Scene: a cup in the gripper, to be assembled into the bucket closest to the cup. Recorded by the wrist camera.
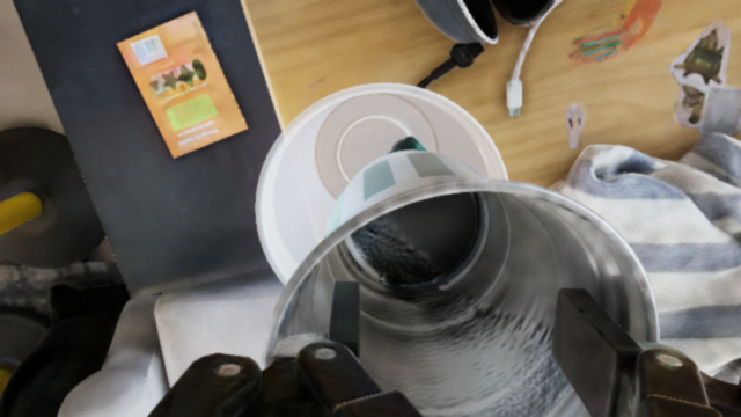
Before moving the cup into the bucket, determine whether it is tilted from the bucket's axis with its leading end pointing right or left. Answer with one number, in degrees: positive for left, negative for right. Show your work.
Leading end at [409, 219]
50 mm back along its center line: [422, 261]
If it were straight, that would be at [421, 260]
The difference has a component of 0.9 px right
At about 2.74 px/mm, that's 0.9 / 2.74 = 0.3 mm
Its rear end leans asin(0.3 / 50) = 0° that way
Answer: 0
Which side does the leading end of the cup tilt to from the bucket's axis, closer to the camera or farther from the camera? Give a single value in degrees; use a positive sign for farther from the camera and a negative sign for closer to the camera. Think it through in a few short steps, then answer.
Leading end at [409, 219]
50 mm back along its center line: [422, 261]
If it were straight, that would be at [421, 260]
The difference has a component of 1.6 px farther from the camera
At about 2.54 px/mm, that's 1.6 / 2.54 = 0.6 mm
Its rear end leans asin(0.6 / 50) = 1° that way, so its leading end points closer to the camera
Answer: -1
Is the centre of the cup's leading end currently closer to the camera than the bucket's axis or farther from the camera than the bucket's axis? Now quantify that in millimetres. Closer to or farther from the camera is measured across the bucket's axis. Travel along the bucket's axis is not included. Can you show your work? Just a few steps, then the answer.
Leading end at [409, 219], bucket at [383, 214]
Gap along the axis ≈ 2.1 mm
Pushed straight in, it lands at [409, 217]
Its miss has a component of 8.1 px farther from the camera
Scale that way ≈ 2.11 px/mm
Offset = 8.1 / 2.11 = 3.8 mm
Answer: 3.8 mm farther
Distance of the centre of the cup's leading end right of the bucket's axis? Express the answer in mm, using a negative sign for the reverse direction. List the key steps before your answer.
Leading end at [409, 219], bucket at [383, 214]
Gap along the axis ≈ 2.1 mm
Pushed straight in, it lands at [409, 217]
Its miss has a component of 24.4 px right
Scale that way ≈ 2.21 px/mm
Offset = 24.4 / 2.21 = 11.0 mm
Answer: 11.0
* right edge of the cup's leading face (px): [479, 204]
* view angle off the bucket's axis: 17°
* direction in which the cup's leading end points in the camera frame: [-0.03, -0.29, 0.96]
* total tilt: 1°
